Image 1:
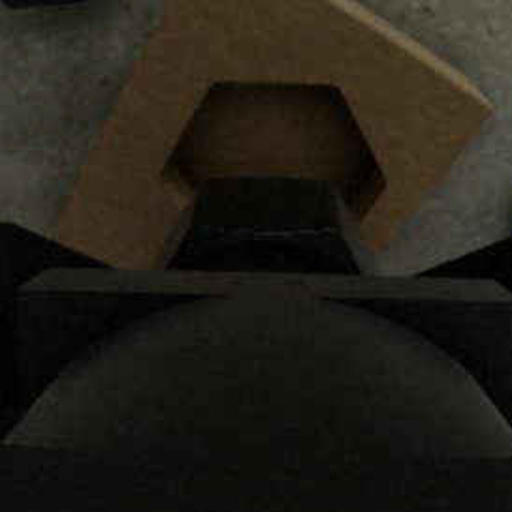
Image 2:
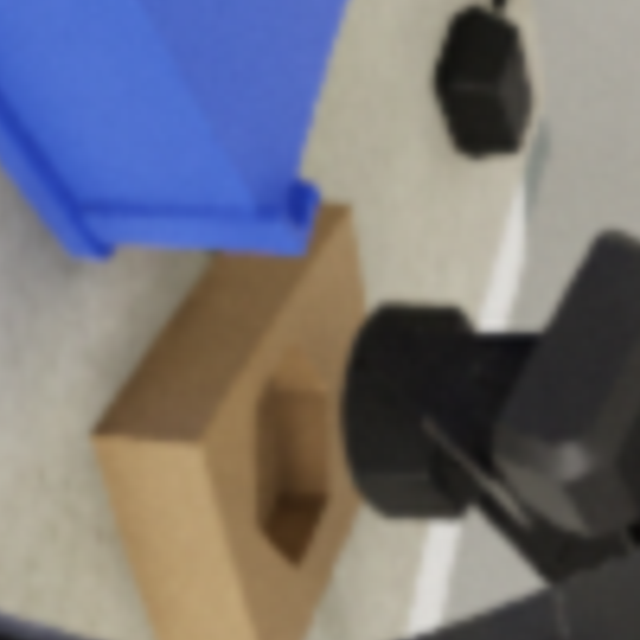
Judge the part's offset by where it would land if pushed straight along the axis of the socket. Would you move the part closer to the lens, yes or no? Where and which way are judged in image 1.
Yes
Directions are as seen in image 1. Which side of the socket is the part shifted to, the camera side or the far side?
The far side, 15.5 mm.
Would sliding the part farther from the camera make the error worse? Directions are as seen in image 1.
Yes
